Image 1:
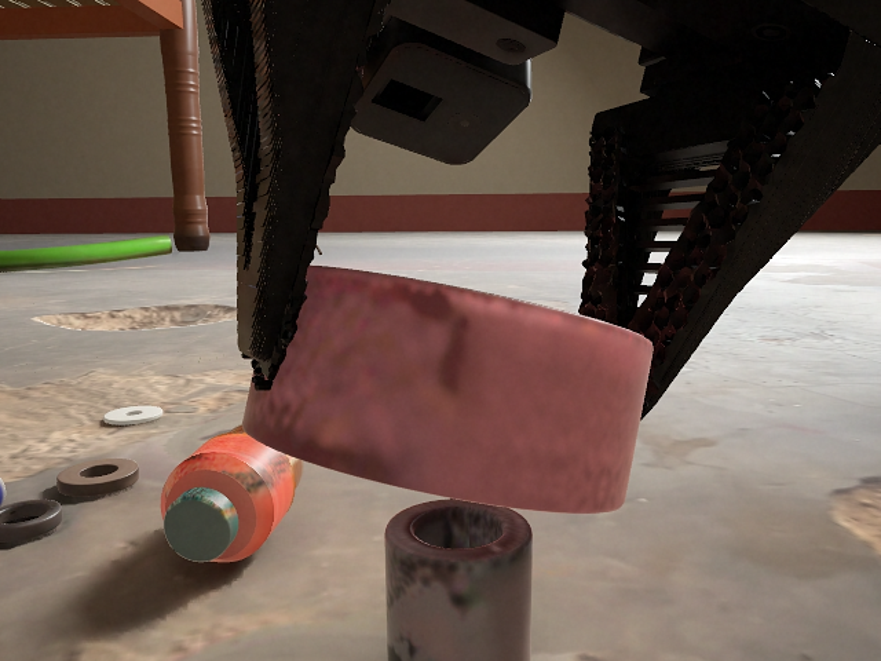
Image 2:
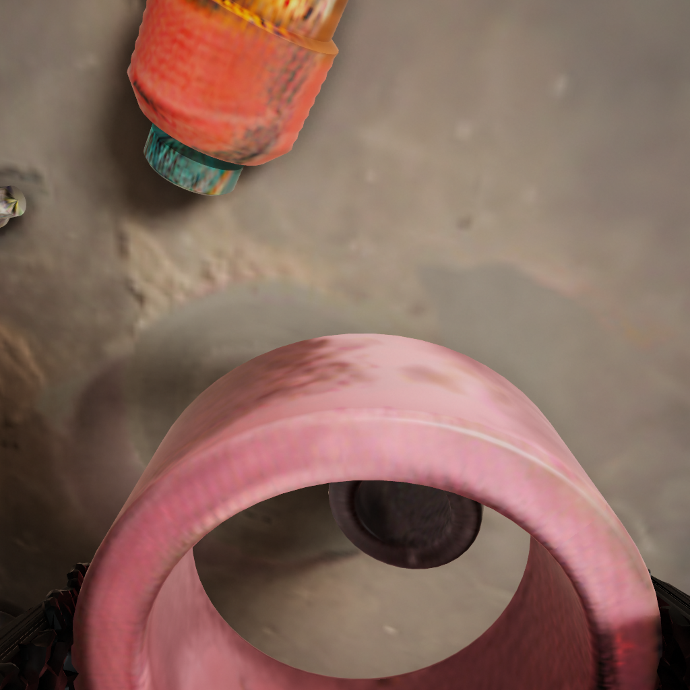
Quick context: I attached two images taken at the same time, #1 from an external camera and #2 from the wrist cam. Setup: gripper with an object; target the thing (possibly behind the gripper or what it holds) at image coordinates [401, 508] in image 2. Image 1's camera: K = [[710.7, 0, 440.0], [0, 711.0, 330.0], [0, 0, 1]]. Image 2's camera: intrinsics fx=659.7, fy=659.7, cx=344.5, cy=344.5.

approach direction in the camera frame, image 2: [0.27, -0.39, 0.88]
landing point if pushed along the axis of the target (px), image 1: (432, 525)
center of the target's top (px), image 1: (458, 526)
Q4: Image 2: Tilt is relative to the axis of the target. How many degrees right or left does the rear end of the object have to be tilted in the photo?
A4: 14° left.
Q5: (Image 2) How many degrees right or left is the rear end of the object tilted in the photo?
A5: 14° right.
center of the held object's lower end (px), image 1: (432, 461)
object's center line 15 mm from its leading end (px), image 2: (363, 605)
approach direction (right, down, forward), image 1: [0.01, 0.99, 0.17]
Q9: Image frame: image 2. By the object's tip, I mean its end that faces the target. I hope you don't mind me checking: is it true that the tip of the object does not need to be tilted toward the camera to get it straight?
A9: No
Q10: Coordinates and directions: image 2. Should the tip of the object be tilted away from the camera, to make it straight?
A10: No
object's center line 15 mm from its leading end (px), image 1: (448, 381)
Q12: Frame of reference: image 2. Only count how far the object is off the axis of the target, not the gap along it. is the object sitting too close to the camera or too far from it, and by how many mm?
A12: too close to the camera, 1.2 mm
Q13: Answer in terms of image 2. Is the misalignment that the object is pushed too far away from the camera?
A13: No
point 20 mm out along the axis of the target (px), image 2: (375, 590)
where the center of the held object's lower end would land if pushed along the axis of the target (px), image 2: (378, 494)
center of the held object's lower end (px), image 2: (360, 541)
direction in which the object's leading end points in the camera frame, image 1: [-0.20, 0.98, -0.05]
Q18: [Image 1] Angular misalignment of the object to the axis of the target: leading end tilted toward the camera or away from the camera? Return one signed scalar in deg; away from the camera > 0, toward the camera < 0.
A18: -12
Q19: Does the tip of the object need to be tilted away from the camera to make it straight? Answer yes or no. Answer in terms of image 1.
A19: yes
